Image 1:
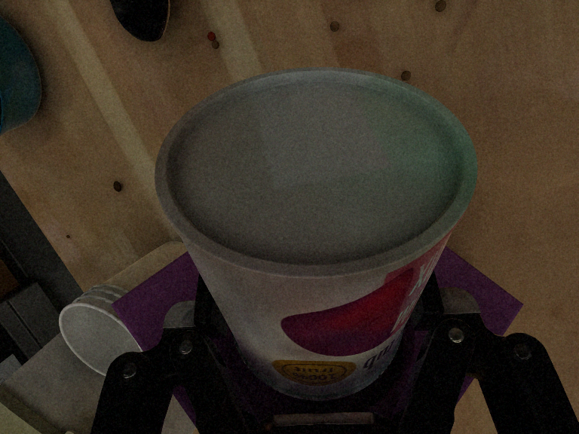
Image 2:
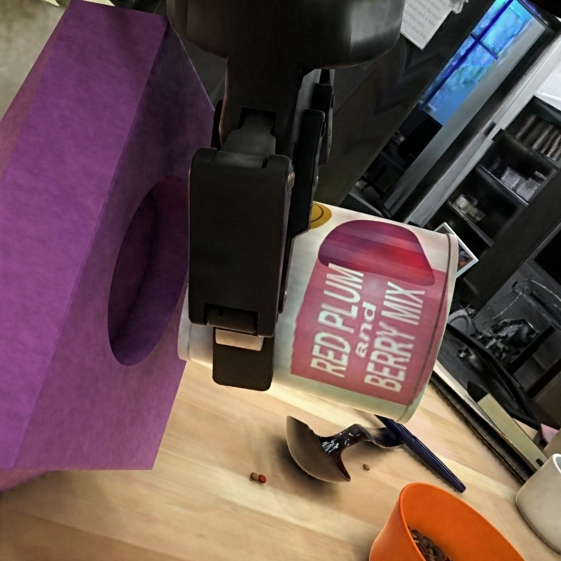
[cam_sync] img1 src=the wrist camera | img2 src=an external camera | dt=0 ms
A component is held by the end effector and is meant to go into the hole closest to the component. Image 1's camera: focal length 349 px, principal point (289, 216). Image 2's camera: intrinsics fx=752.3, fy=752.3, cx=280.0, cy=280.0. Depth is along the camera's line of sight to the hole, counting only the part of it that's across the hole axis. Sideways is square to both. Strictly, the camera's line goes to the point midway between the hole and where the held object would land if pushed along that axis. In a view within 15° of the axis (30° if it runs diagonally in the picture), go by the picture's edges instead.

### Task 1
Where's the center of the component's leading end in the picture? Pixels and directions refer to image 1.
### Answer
(315, 307)

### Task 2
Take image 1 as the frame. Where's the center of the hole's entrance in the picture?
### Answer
(336, 321)

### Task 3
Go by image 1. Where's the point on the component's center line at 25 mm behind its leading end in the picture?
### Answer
(314, 279)

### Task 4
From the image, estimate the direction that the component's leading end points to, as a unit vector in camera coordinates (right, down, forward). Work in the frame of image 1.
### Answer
[0.07, 0.64, 0.76]

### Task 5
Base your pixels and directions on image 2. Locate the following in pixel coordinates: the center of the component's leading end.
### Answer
(206, 267)

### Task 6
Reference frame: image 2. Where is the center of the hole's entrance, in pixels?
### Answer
(154, 271)

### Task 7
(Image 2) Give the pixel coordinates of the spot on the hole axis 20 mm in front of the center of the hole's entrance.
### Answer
(202, 284)

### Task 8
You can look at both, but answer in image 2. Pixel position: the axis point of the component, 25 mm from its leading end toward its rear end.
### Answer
(266, 284)

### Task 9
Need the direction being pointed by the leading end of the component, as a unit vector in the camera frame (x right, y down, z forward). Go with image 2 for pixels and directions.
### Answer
[-0.96, -0.26, 0.05]

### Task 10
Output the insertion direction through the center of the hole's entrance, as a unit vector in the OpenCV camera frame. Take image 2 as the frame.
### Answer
[-0.95, -0.24, 0.20]

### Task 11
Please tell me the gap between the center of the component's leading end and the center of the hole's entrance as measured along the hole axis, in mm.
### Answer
17

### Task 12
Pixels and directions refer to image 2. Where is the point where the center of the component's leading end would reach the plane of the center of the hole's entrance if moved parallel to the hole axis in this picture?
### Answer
(167, 257)

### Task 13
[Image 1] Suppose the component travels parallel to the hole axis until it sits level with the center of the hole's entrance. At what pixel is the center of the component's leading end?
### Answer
(311, 320)

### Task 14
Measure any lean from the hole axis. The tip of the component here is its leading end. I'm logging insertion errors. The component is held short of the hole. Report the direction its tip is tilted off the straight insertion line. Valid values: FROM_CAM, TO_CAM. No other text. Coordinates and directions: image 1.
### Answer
TO_CAM

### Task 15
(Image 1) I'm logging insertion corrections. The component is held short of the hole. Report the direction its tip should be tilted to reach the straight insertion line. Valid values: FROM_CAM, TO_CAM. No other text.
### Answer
FROM_CAM

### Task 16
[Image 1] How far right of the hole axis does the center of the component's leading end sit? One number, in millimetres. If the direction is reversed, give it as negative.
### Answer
-11

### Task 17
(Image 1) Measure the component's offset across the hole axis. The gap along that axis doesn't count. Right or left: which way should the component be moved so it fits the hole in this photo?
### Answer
right

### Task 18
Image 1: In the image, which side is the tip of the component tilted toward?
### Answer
Right
